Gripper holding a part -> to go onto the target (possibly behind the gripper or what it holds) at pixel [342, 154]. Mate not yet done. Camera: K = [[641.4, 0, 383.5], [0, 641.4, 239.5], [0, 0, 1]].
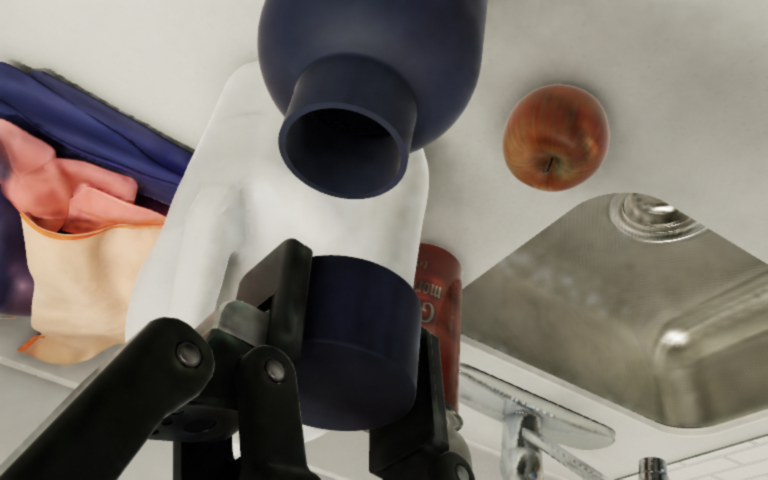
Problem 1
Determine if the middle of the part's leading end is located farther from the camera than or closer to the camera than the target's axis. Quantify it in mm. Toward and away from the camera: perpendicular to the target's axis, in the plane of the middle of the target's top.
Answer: farther, 21.0 mm

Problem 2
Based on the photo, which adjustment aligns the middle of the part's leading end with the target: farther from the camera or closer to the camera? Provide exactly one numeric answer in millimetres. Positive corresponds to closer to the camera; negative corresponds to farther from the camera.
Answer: +21.0

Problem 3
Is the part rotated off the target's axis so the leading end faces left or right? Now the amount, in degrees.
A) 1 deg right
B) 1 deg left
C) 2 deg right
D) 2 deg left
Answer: D

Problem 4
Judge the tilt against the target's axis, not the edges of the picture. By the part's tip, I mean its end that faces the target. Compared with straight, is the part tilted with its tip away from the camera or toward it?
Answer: It's tilted with its tip away from the camera.
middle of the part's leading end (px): (343, 305)
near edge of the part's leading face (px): (357, 255)
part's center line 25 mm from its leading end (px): (329, 386)
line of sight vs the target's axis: 45 deg
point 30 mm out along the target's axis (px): (319, 237)
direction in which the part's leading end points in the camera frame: [0.10, -0.72, 0.68]
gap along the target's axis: 34.6 mm
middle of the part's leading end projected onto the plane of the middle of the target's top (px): (365, 211)
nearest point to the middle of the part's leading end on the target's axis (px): (315, 252)
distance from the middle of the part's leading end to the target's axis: 23.4 mm
